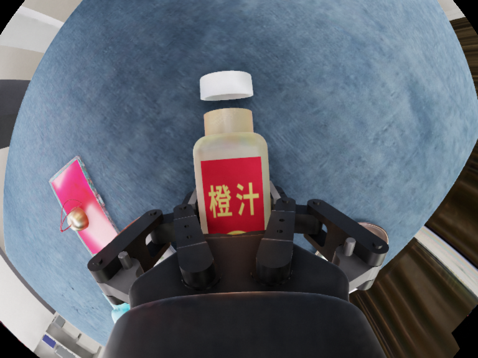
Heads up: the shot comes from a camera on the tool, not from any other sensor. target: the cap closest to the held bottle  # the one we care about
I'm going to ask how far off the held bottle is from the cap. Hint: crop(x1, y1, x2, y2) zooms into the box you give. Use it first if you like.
crop(110, 60, 330, 280)
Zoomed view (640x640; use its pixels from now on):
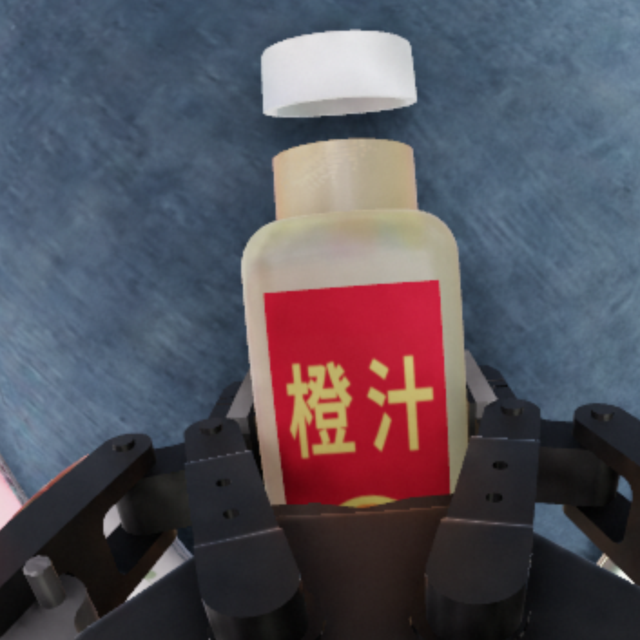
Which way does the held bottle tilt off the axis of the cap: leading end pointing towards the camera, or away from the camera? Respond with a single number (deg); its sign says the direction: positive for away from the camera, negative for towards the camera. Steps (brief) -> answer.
If it were straight, the held bottle would be seen about 88° from end-on
It's seen about 77° from end-on
Its rear end leans 88 - 77 = 11° towards the camera, so its leading end points away from the camera
So: 11
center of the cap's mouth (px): (340,106)
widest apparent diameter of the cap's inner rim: 137 px
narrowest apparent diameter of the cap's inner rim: 16 px
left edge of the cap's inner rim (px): (271,113)
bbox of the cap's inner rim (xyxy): [271, 96, 408, 116]
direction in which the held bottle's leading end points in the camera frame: [-0.07, -0.99, -0.12]
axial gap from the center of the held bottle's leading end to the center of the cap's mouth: 13.3 mm
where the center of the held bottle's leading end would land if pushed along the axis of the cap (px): (339,104)
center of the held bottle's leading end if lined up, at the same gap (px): (343,156)
